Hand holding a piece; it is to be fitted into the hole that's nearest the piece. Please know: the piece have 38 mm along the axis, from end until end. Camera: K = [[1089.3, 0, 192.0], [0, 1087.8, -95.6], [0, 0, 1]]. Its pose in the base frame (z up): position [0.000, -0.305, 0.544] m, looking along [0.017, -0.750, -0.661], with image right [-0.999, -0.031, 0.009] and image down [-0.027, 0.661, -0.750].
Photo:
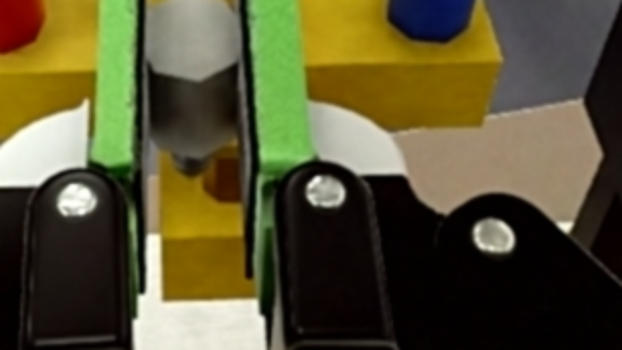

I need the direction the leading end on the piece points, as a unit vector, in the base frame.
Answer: [-0.01, -0.07, -1.00]

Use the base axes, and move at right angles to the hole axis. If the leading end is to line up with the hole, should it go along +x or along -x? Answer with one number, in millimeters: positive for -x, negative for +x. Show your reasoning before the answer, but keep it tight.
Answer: Move right ≈ 6.3 mm, along [-1.00, 0.01, 0.00]
Move to the far side ≈ 0.3 mm, along [-0.01, -1.00, 0.00]
x: 6.3 × -1.0 + 0.3 × -0.01 = -6.3 mm
Final answer: 6.3

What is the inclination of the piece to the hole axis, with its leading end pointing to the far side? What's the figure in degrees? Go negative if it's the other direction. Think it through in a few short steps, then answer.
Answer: If it were straight, the piece would be seen about 35° from end-on
It's seen about 31° from end-on
Its back end leans 35 - 31 = 4° to the near side, so its leading end points to the far side
Final answer: 4

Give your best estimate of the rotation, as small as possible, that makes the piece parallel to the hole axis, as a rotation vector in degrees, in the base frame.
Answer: [4, -1, 0]

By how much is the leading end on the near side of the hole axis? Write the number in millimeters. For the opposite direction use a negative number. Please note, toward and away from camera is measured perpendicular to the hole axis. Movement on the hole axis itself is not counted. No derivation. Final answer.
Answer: 0.3

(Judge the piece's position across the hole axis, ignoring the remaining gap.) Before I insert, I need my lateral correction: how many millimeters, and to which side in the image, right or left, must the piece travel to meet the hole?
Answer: 6.3 mm, right

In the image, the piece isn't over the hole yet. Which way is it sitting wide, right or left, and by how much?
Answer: Left, 6.3 mm

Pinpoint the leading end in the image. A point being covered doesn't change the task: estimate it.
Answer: (191, 170)

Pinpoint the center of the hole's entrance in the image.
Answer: (228, 174)

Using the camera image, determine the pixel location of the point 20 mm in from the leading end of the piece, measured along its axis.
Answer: (191, 103)

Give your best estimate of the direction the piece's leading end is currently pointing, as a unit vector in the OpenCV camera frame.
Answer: [0.00, 0.70, 0.71]

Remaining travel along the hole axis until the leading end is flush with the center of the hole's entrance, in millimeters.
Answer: 1.4 mm

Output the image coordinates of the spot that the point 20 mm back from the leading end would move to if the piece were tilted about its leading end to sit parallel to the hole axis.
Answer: (192, 96)
